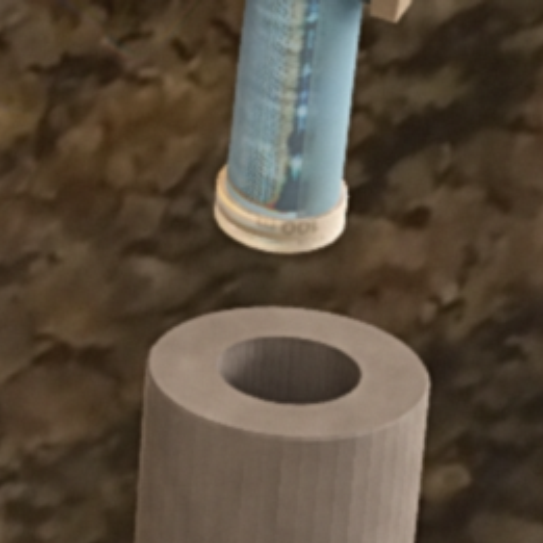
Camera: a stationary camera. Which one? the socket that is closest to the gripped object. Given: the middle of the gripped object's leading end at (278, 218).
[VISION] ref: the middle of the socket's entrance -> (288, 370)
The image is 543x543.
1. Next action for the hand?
Tilt the gripped object's tail end 8° to the far side, pivoting on its leading end. Move the gripped object 0.0035 m right and 0.0056 m to the far side. Then guide it straight in.
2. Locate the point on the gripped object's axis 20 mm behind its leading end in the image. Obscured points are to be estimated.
(290, 109)
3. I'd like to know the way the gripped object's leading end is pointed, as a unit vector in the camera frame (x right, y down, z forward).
[-0.07, 0.79, 0.61]
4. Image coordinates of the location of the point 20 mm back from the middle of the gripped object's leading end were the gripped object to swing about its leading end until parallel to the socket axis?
(287, 100)
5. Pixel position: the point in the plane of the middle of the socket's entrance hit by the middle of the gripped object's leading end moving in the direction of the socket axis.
(265, 384)
